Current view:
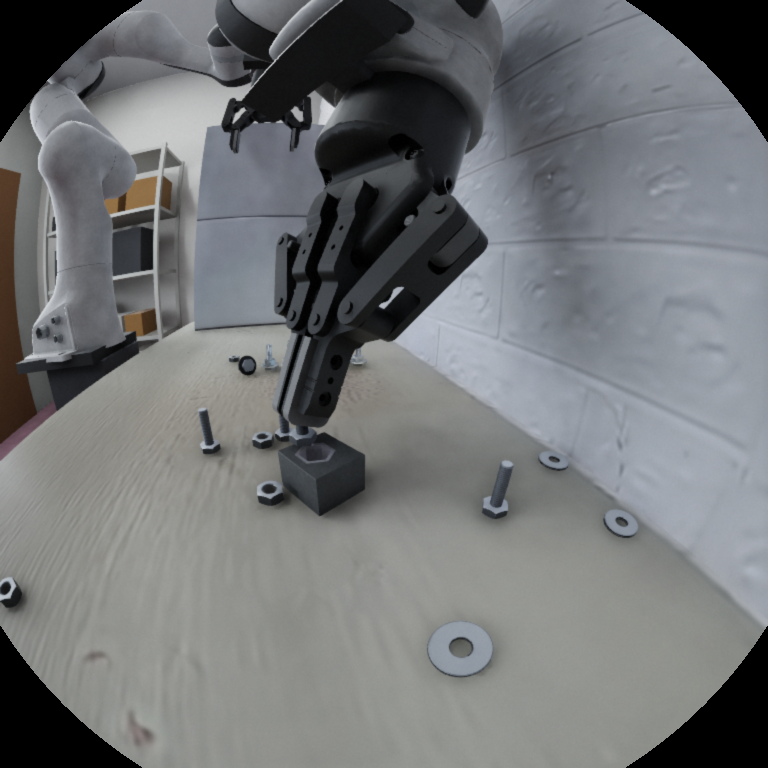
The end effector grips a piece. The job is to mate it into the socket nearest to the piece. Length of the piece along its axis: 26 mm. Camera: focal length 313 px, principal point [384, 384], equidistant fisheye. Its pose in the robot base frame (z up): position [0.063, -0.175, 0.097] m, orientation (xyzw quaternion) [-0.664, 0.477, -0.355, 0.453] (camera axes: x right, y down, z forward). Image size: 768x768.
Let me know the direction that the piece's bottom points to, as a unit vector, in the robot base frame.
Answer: [-0.01, -0.03, -1.00]
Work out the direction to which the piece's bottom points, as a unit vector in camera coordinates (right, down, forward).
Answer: [-0.02, 0.95, 0.32]
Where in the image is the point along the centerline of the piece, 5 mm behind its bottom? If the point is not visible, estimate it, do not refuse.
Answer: [302, 430]
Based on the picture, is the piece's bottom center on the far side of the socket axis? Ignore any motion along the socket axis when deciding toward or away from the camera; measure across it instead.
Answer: Yes
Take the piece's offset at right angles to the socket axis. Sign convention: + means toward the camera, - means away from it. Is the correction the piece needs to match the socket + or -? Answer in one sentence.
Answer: The correction is +.
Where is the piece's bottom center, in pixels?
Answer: [303, 440]
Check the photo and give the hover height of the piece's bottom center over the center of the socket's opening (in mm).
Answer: 1.7 mm
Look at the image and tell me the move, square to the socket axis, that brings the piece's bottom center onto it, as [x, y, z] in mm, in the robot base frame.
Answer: [-5.0, -9.0, 0.0]
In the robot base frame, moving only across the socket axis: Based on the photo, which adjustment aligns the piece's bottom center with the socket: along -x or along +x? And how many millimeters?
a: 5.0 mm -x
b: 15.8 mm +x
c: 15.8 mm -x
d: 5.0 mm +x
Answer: a
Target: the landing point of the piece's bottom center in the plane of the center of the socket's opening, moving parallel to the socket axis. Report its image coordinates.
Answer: [303, 443]
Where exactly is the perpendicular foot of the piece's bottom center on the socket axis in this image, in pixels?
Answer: [315, 449]
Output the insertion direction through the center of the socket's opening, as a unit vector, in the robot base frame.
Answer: [0.00, 0.00, -1.00]
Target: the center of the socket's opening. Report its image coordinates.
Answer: [315, 452]
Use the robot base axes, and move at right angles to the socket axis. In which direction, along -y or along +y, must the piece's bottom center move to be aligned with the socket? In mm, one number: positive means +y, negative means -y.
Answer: -9.0
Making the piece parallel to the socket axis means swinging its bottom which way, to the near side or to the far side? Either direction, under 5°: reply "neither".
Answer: neither
